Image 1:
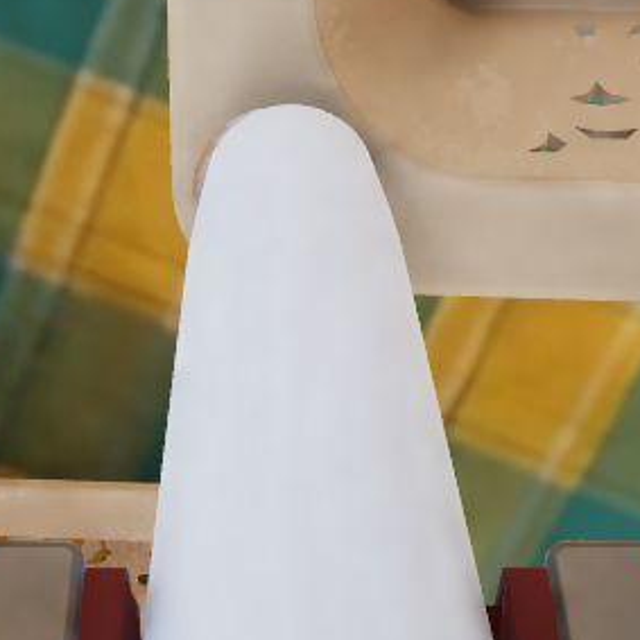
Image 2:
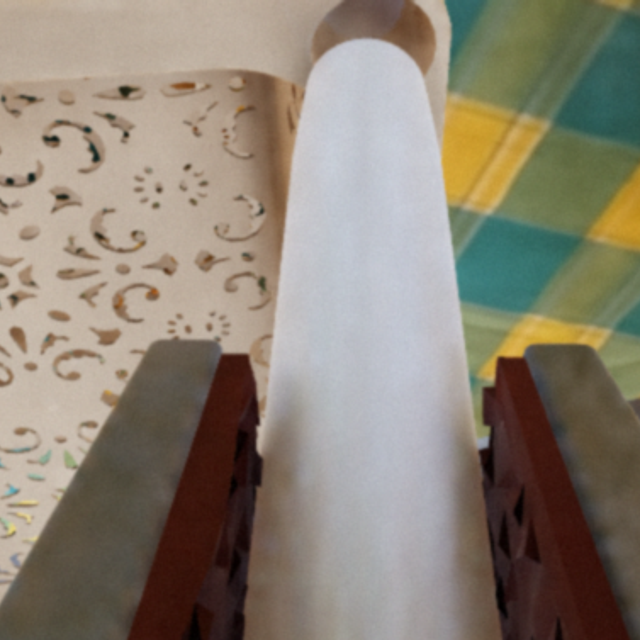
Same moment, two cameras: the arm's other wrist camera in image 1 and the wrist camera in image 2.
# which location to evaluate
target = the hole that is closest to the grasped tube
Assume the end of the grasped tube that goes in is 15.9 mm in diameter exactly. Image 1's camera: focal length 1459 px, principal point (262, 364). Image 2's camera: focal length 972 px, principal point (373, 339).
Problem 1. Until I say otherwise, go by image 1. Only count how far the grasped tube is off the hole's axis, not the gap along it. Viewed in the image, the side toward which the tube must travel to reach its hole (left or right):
Left
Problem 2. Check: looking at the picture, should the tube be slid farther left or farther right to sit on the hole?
Farther left
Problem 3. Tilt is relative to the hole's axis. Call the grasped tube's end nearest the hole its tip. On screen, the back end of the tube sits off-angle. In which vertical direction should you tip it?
Up
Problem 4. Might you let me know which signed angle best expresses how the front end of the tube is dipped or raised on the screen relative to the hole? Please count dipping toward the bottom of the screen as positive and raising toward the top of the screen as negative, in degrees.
-7.7°
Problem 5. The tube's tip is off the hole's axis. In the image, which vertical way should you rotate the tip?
Down
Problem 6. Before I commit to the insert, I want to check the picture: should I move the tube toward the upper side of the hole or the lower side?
Move it toward the lower side in the picture.
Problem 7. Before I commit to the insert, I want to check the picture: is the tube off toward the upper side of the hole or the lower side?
It's off toward the upper side in the picture.
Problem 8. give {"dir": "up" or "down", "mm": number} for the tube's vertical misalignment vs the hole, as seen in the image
{"dir": "up", "mm": 2}
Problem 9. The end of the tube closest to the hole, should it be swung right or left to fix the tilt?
It should be swung right.
